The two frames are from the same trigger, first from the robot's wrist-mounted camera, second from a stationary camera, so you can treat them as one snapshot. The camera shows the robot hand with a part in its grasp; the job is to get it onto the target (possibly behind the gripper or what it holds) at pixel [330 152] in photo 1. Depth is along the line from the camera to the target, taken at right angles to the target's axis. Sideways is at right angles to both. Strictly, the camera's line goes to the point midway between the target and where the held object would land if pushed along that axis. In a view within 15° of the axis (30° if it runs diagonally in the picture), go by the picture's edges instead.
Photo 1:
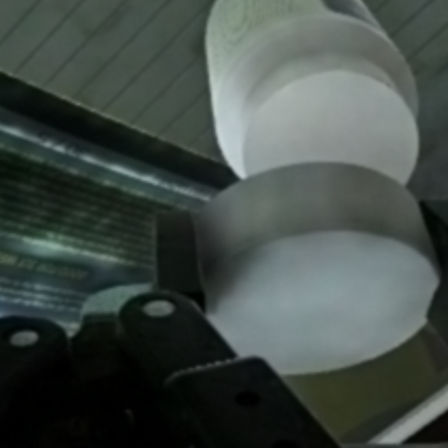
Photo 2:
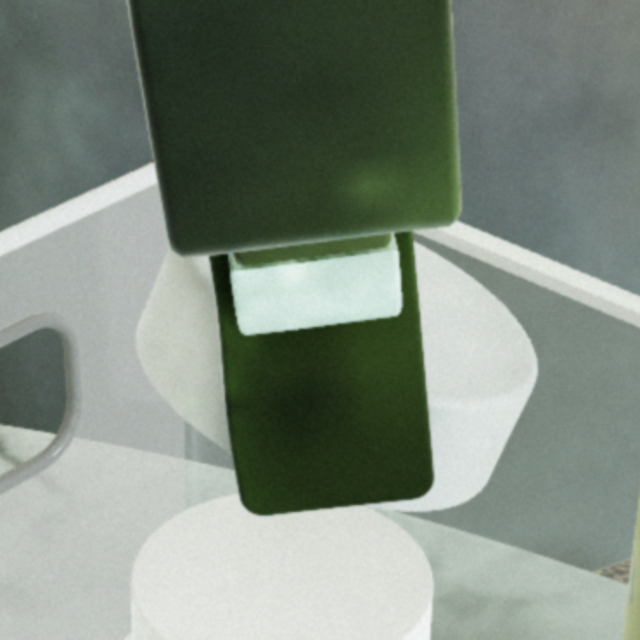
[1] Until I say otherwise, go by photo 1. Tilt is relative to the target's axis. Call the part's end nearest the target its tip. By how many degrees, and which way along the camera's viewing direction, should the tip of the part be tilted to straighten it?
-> 20° away from the camera
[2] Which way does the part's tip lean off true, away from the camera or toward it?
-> Toward
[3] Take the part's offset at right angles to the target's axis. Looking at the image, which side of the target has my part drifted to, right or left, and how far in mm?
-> Left, 11.9 mm
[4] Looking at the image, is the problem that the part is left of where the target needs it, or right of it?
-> It's left of it.
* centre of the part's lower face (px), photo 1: (300, 243)
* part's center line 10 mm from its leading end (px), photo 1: (309, 285)
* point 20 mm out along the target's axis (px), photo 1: (346, 192)
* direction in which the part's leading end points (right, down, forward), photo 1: [-0.04, -0.70, 0.71]
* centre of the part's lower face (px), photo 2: (315, 397)
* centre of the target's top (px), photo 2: (282, 576)
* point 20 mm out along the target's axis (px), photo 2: (285, 453)
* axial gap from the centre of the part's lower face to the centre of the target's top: 36.0 mm
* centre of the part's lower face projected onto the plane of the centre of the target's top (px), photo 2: (307, 629)
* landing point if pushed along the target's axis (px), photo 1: (279, 164)
